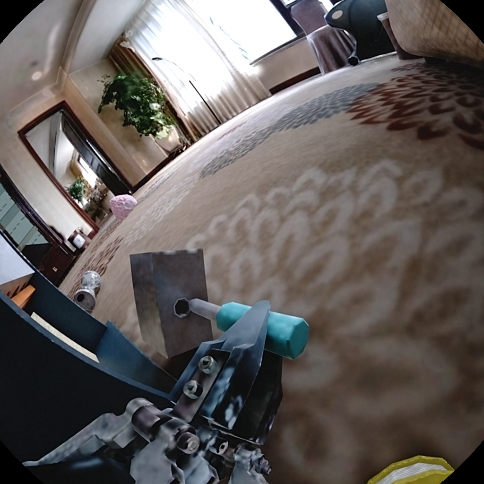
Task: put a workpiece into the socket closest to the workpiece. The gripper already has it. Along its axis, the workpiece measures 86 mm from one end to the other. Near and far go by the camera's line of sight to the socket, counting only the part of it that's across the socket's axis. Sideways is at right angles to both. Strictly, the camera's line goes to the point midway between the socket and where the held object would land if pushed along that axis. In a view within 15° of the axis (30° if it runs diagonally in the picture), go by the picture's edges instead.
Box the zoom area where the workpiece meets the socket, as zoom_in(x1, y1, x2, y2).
zoom_in(150, 260, 250, 360)
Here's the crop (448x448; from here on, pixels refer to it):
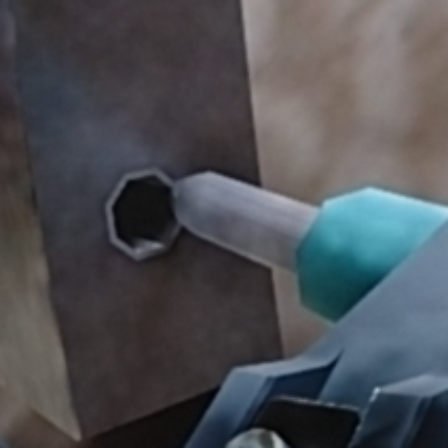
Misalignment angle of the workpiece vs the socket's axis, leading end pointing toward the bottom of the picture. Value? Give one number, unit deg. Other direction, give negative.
-5
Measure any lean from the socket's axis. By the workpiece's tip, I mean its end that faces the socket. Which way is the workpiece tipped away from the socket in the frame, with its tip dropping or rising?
rising
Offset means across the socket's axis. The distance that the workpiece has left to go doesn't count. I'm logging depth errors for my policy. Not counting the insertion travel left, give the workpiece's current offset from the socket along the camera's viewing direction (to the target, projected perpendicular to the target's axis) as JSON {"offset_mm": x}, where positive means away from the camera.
{"offset_mm": 4.4}
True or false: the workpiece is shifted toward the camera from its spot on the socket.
False
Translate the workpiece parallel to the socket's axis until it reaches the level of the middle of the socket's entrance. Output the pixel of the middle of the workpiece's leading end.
(175,193)
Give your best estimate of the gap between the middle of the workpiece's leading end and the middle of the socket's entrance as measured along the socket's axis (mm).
1.8
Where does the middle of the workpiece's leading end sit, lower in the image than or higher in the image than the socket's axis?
Higher
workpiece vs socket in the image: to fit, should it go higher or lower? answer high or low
low
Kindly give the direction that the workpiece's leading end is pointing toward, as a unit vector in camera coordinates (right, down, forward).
[-0.69, 0.03, 0.72]
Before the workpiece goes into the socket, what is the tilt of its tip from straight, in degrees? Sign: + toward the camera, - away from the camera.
-2°
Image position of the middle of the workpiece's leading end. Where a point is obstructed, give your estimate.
(181,195)
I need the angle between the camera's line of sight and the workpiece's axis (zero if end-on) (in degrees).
33
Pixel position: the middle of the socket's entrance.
(146,213)
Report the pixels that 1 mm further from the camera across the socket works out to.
5.4
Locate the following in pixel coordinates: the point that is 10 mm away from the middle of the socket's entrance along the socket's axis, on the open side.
(182,224)
